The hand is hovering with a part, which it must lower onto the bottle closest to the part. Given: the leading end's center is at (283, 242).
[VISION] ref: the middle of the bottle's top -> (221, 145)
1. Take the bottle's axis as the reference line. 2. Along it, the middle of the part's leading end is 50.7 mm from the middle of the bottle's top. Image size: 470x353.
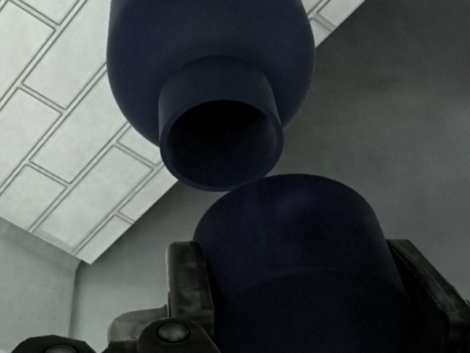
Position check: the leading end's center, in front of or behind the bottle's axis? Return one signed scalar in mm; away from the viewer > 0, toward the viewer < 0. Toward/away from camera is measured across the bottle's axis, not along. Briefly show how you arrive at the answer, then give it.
Leading end at (283, 242), bottle at (221, 145)
Gap along the axis ≈ 50.7 mm
Pushed straight on, it lands at (256, 114)
Its miss has a component of 25.2 px toward the viewer
Scale that way ≈ 2.75 px/mm
Offset = 25.2 / 2.75 = 9.2 mm
So: -9.2
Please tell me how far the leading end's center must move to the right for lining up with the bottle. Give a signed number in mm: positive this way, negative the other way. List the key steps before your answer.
Leading end at (283, 242), bottle at (221, 145)
Gap along the axis ≈ 50.7 mm
Pushed straight on, it lands at (256, 114)
Its miss has a component of 39.9 px to the right
Scale that way ≈ 3.47 px/mm
Offset = 39.9 / 3.47 = 11.5 mm
So: -11.5
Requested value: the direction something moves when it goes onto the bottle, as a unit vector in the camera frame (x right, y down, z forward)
[0.02, -0.56, 0.83]
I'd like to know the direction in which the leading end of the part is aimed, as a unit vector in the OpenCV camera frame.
[0.01, -0.56, 0.83]
